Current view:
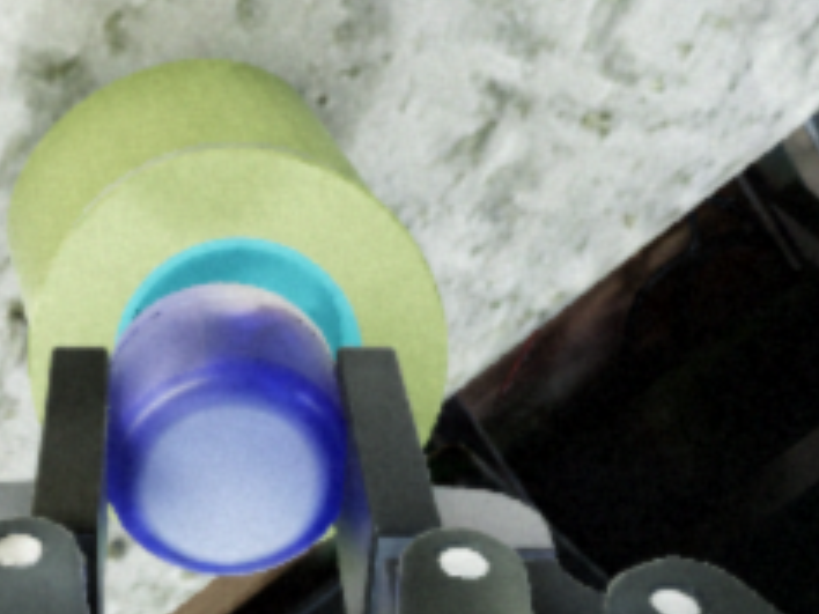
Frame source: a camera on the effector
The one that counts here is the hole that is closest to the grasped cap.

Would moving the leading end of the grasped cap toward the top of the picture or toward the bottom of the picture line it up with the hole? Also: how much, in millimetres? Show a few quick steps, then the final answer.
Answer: Leading end at (220, 388), hole at (238, 361)
Gap along the axis ≈ 29.0 mm
Pushed straight in, it lands at (215, 342)
Its miss has a component of 19.0 px toward the top of the picture
Scale that way ≈ 6.34 px/mm
Offset = 19.0 / 6.34 = 3.0 mm
=> Down, 3.0 mm
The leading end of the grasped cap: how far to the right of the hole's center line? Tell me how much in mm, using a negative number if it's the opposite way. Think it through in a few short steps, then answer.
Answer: Leading end at (220, 388), hole at (238, 361)
Gap along the axis ≈ 29.0 mm
Pushed straight in, it lands at (215, 342)
Its miss has a component of 23.0 px left
Scale that way ≈ 6.5 px/mm
Offset = 23.0 / 6.5 = 3.5 mm
=> -3.5
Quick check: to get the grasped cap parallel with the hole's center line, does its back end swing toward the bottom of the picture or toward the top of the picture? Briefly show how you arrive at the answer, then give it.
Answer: Leading end at (220, 388)
20 mm back along its center line: (228, 467)
If it were straight, that would be at (224, 430)
The difference has a component of 38.2 px toward the bottom of the picture
At about 8.11 px/mm, that's 38.2 / 8.11 = 4.7 mm
Its back end leans asin(4.7 / 20) = 14° that way, so its leading end points toward the top of the picture
=> Up
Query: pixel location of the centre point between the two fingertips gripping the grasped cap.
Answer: (224, 411)
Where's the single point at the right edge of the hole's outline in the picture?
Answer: (352, 361)
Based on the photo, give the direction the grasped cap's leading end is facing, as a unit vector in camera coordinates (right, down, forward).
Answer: [-0.03, -0.44, 0.90]
